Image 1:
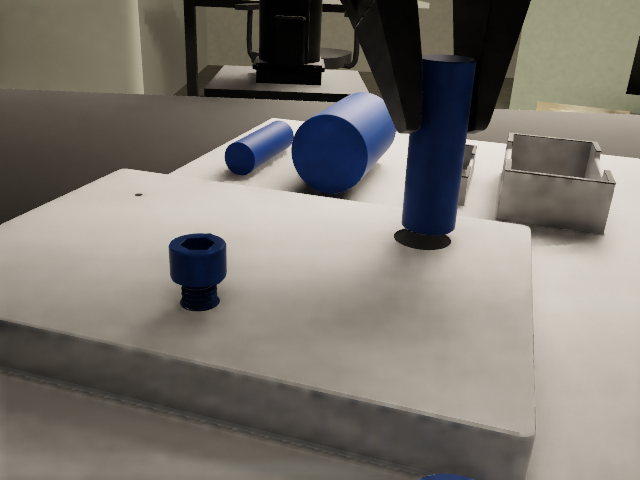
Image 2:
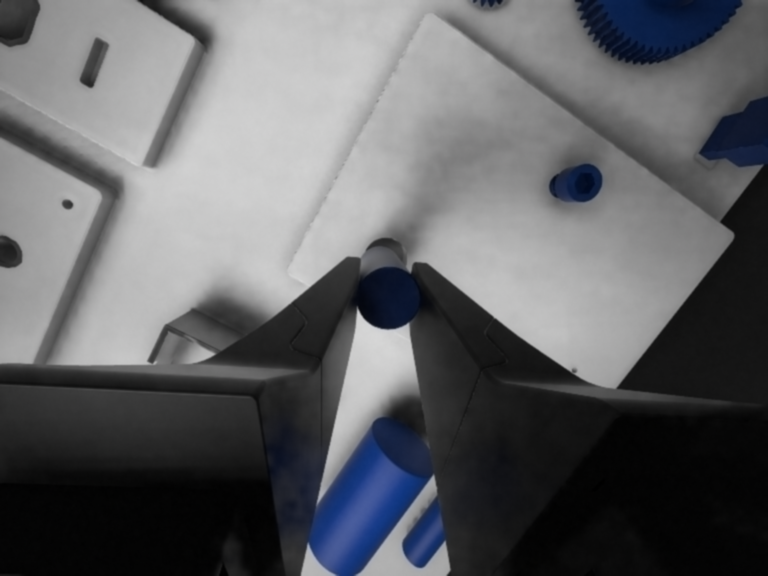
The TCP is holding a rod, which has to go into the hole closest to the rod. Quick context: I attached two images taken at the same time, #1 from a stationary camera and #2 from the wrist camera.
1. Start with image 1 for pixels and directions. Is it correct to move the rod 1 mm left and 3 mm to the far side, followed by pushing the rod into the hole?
No. That move goes the wrong way. Shift the rod 1 mm left and 3 mm to the near side. Then push it straight in.
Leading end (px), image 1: [427, 226]
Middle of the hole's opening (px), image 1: [422, 238]
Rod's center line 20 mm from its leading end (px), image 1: [434, 162]
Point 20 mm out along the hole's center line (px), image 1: [429, 173]
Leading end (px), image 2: [379, 267]
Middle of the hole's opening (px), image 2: [385, 259]
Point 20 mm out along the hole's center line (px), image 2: [388, 267]
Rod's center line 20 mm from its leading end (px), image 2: [382, 276]
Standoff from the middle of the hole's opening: 3 mm
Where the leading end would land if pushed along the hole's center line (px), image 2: [379, 265]
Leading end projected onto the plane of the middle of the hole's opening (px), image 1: [426, 234]
